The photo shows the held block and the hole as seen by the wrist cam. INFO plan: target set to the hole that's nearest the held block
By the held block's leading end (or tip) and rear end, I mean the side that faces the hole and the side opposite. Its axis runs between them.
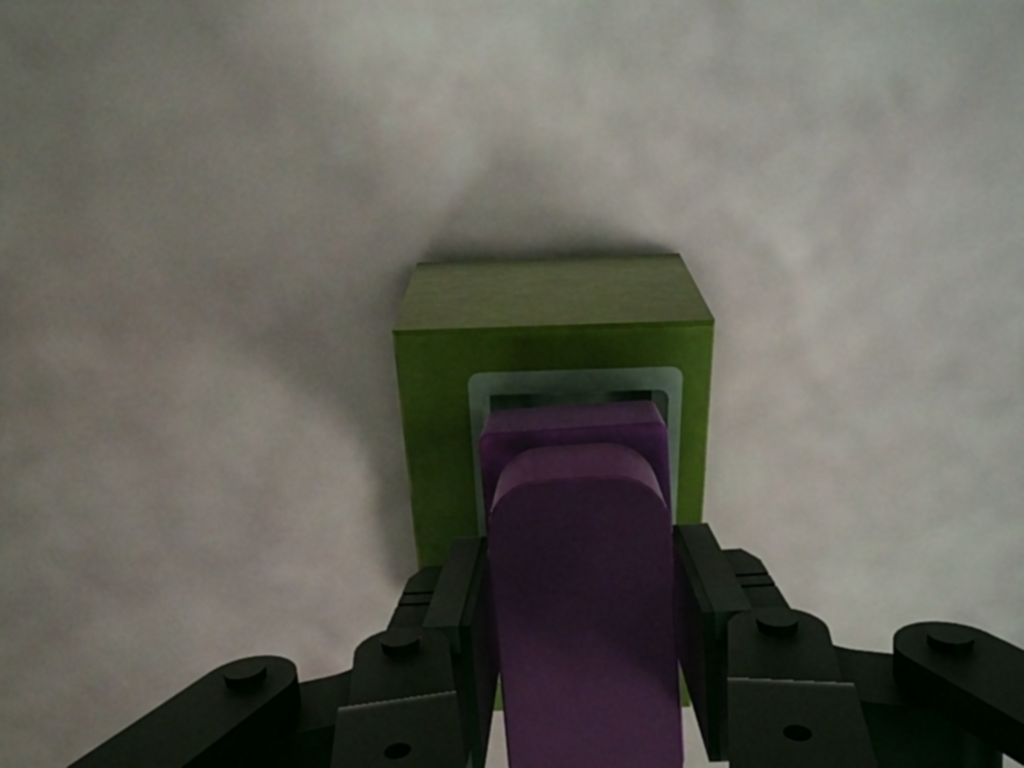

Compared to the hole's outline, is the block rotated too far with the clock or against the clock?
against

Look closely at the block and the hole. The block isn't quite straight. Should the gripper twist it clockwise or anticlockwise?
clockwise

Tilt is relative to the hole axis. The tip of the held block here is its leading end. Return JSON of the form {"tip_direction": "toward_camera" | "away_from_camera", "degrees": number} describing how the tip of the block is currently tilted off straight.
{"tip_direction": "away_from_camera", "degrees": 14.9}

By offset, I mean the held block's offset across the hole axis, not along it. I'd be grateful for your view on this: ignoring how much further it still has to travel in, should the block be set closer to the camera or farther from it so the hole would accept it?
farther
